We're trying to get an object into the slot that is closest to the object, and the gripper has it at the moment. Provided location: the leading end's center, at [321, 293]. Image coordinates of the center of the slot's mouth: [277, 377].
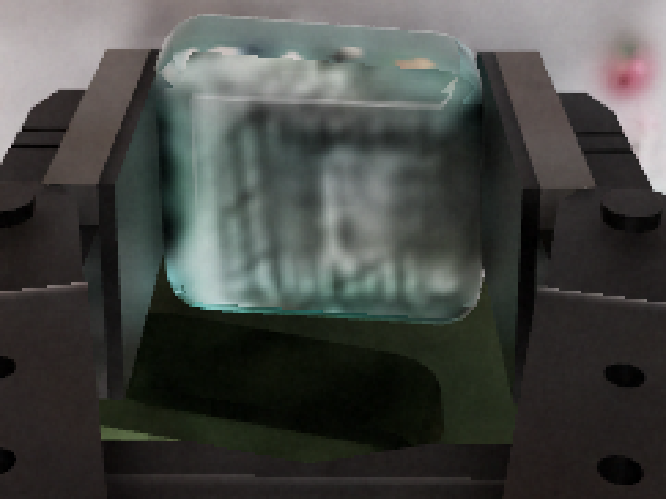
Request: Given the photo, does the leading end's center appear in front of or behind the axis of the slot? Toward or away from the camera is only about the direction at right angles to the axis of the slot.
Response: Behind

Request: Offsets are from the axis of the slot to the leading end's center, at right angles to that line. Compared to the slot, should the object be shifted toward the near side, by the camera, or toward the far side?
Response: Toward the near side, 8.0 mm.

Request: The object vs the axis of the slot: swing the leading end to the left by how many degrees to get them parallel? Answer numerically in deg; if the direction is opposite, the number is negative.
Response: +7

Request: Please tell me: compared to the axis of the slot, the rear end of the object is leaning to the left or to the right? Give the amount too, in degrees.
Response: 7 deg left
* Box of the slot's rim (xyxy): [106, 311, 442, 450]
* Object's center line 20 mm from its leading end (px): [332, 134]
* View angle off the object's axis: 59 deg
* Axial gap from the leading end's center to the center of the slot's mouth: 6.8 mm
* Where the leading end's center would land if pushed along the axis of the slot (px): [311, 344]
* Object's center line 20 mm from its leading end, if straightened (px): [353, 137]
